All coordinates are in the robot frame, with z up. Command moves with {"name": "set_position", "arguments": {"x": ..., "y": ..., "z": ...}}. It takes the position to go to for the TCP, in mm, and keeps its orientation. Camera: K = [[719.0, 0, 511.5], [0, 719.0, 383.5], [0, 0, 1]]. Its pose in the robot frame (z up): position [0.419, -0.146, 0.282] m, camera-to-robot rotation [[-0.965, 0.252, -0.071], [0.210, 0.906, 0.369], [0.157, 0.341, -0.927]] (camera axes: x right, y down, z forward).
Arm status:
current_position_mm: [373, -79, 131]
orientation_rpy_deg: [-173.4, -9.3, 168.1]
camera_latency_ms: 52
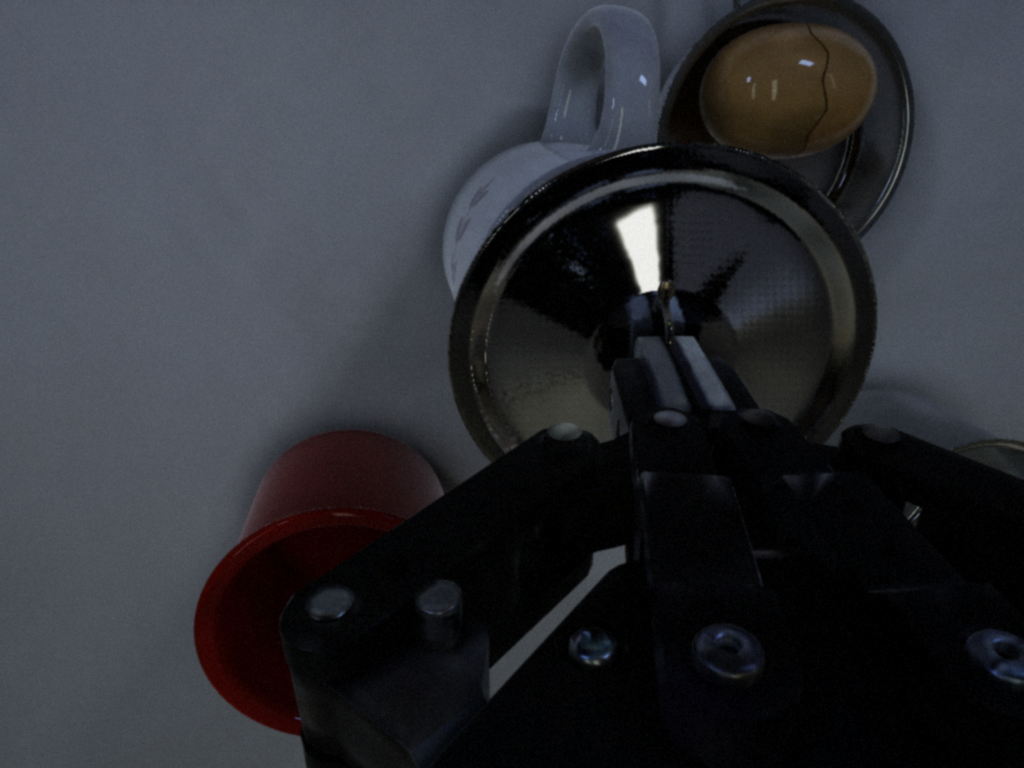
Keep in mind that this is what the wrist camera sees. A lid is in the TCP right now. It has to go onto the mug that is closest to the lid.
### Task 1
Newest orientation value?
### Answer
[-173.4, -9.3, 168.1]
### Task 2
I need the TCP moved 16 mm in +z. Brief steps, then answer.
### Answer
Now at [373, -79, 131]
Move by [0, 0, 16]
x: 373 + 0 = 373
y: -79 + 0 = -79
z: 131 + 16 = 147
=> {"name": "set_position", "arguments": {"x": 373, "y": -79, "z": 147}}
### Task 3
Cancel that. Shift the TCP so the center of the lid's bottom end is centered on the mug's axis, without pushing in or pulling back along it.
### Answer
{"name": "set_position", "arguments": {"x": 374, "y": -83, "z": 131}}
